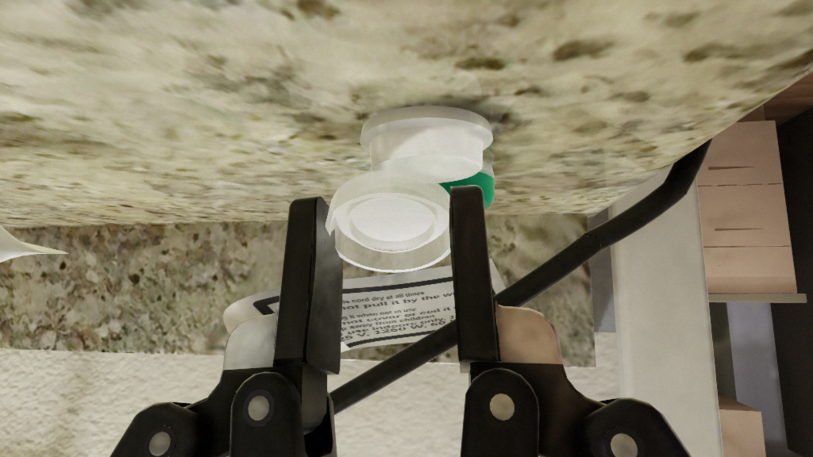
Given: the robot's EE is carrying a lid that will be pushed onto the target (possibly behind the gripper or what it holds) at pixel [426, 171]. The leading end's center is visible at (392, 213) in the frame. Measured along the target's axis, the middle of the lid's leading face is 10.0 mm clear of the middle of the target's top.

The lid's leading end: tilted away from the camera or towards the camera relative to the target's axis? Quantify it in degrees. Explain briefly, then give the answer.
If it were straight, the lid would be seen about 80° from end-on
It's seen about 52° from end-on
Its back end leans 80 - 52 = 28° towards the camera, so its leading end points away from the camera
=> Away, 28°
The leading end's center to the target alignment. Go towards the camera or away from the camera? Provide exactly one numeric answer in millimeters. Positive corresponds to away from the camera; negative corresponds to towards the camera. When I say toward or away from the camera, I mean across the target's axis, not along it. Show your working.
Leading end at (392, 213), target at (426, 171)
Gap along the axis ≈ 10.0 mm
Pushed straight on, it lands at (392, 174)
Its miss has a component of 3.9 px away from the camera
Scale that way ≈ 1.12 px/mm
Offset = 3.9 / 1.12 = 3.5 mm
=> -3.5
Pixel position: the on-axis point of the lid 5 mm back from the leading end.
(391, 230)
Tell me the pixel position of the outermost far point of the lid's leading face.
(393, 248)
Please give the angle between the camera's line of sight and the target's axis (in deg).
74°
